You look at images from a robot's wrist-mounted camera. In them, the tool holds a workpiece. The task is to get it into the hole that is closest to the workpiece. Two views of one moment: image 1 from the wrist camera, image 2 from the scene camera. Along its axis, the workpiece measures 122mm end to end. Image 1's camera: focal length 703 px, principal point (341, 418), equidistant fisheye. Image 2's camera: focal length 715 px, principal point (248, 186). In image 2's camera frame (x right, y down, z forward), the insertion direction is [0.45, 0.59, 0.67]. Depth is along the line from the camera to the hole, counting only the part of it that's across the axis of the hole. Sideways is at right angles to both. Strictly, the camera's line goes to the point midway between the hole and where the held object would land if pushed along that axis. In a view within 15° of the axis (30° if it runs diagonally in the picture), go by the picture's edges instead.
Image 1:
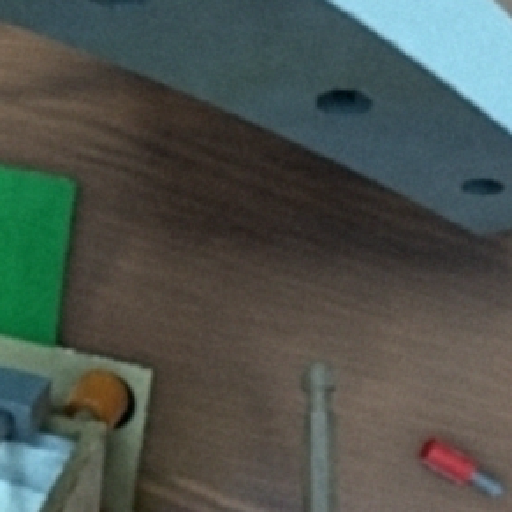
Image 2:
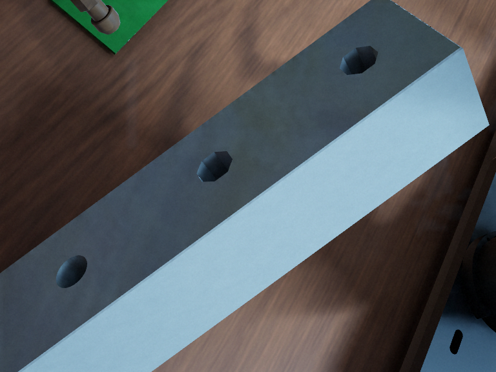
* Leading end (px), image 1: (318, 363)
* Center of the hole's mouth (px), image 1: (344, 103)
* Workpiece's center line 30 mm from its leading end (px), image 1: (319, 496)
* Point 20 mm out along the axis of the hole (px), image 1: (340, 174)
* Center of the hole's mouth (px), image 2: (214, 166)
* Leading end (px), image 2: (113, 28)
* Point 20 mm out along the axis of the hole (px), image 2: (186, 131)
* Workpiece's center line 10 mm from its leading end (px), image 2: (92, 4)
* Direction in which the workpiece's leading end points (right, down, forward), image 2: [0.48, 0.55, 0.69]
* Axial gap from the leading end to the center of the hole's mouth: 66.1 mm
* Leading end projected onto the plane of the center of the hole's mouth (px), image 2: (216, 160)
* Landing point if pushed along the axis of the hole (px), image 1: (332, 103)
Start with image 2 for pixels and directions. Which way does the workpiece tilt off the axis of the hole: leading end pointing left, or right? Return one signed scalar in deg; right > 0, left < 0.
+3
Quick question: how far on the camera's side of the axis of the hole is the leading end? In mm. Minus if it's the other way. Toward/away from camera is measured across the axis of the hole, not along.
-2.3
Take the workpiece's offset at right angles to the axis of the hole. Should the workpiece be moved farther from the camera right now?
No
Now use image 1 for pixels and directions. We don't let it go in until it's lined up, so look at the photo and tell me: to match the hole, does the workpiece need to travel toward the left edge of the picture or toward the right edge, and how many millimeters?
Toward the right edge, 2.9 mm
